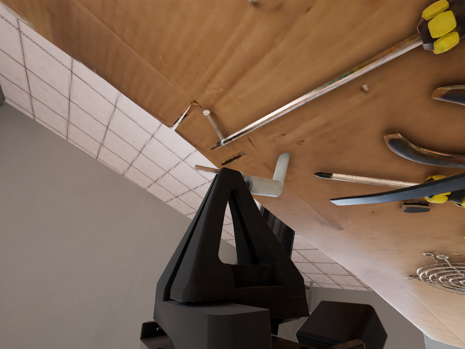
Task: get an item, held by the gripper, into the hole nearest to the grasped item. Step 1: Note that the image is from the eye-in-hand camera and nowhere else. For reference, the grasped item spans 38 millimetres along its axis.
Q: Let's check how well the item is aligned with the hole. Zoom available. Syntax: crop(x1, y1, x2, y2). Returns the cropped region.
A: crop(170, 130, 270, 230)
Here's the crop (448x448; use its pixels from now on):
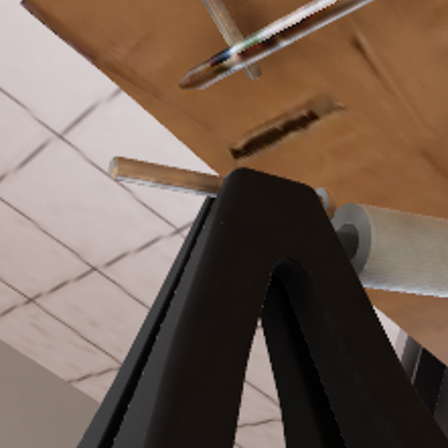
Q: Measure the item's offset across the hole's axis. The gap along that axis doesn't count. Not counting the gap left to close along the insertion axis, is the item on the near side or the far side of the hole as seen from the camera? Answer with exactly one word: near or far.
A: far
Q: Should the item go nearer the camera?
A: Yes
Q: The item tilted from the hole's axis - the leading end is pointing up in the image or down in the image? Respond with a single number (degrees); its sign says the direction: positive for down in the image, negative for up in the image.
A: 0
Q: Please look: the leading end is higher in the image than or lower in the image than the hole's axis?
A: Higher
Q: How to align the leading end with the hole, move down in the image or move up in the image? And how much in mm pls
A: Down, 5 mm
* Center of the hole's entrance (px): (346, 243)
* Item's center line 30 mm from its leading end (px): (160, 177)
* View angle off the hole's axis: 54°
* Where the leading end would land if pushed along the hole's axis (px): (341, 209)
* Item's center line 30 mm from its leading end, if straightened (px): (161, 178)
